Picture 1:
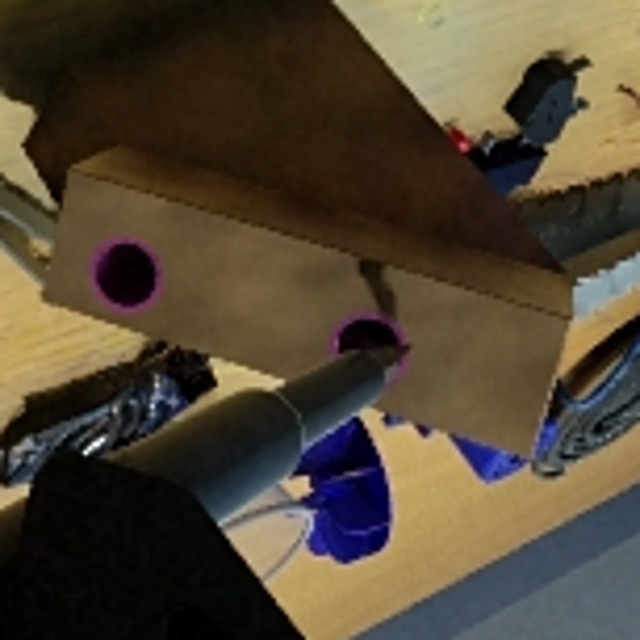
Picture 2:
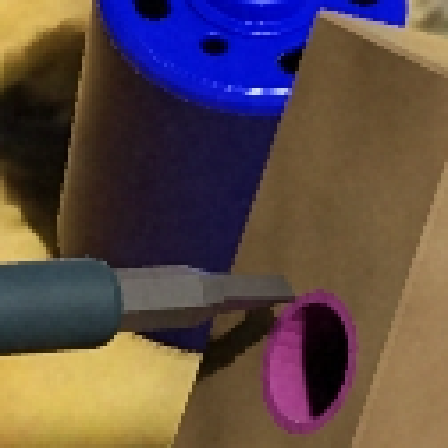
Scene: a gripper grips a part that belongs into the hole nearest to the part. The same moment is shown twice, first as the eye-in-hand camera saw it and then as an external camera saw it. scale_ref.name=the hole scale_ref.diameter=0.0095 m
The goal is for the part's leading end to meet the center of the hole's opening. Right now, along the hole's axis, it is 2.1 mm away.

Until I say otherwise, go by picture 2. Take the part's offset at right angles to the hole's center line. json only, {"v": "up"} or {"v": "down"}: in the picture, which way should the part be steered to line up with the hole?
{"v": "down"}
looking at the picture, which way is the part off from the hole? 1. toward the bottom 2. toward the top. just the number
2
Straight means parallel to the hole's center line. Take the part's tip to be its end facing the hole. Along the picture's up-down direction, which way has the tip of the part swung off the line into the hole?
Upward
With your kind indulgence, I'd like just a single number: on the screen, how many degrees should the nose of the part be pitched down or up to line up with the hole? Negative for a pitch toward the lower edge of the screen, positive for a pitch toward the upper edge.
-14°
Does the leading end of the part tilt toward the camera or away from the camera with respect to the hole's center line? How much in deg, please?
Toward, 4 degrees
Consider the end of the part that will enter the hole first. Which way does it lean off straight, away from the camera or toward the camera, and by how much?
Toward the camera, 4°
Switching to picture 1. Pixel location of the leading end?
(406, 350)
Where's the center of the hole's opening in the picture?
(368, 351)
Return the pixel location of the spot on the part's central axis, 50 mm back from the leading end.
(249, 441)
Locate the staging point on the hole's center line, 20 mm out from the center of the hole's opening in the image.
(348, 398)
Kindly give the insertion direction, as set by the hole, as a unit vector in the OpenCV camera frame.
[0.25, -0.13, 0.96]
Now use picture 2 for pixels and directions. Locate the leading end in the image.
(289, 288)
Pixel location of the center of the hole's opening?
(308, 362)
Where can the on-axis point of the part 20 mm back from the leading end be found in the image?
(73, 304)
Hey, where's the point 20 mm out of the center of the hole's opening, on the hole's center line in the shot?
(111, 321)
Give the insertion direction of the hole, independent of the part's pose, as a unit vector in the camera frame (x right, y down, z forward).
[0.77, 0.17, 0.61]
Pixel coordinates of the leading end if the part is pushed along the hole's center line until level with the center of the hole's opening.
(310, 292)
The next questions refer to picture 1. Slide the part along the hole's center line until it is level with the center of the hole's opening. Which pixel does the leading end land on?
(407, 345)
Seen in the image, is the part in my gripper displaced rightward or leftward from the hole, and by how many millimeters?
Rightward, 4.8 mm
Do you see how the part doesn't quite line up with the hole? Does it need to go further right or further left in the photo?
It needs to go further left.
